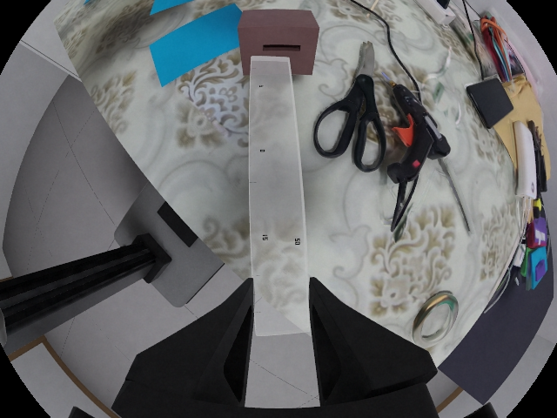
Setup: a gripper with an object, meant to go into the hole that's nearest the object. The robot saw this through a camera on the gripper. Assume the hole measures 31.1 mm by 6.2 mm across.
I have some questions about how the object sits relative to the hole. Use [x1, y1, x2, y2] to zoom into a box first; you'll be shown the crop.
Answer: [190, 10, 360, 180]
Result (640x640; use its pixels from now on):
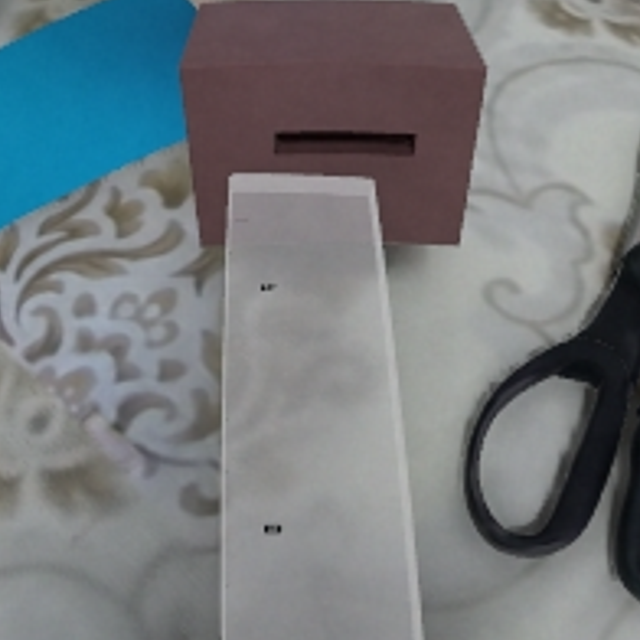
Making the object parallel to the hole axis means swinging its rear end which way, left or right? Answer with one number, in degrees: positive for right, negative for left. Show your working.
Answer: Leading end at (301, 183)
50 mm back along its center line: (308, 354)
If it were straight, that would be at (301, 326)
The difference has a component of 5.0 px right
At about 5.77 px/mm, that's 5.0 / 5.77 = 0.9 mm
Its rear end leans asin(0.9 / 50) = 1° that way, so its leading end points left
So: -1
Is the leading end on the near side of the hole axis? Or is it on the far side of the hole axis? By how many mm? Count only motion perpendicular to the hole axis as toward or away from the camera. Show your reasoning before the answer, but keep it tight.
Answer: Leading end at (301, 183), hole at (344, 143)
Gap along the axis ≈ 12.2 mm
Pushed straight in, it lands at (301, 157)
Its miss has a component of 12.9 px to the far side
Scale that way ≈ 3.66 px/mm
Offset = 12.9 / 3.66 = 3.5 mm
So: Far side, 3.5 mm
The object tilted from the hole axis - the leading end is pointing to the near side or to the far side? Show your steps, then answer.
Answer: If it were straight, the object would be seen about 30° from end-on
It's seen about 39° from end-on
Its rear end leans 39 - 30 = 9° to the far side, so its leading end points to the near side
So: Near side
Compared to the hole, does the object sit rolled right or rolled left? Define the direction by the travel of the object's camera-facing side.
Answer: Right
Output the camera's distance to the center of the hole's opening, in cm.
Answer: 19.2 cm
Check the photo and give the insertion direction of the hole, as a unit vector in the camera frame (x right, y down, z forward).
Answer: [-0.03, -0.95, 0.33]
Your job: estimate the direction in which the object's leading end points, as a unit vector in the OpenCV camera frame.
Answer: [-0.05, -0.98, 0.18]
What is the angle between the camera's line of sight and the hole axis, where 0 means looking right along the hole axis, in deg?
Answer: 28°
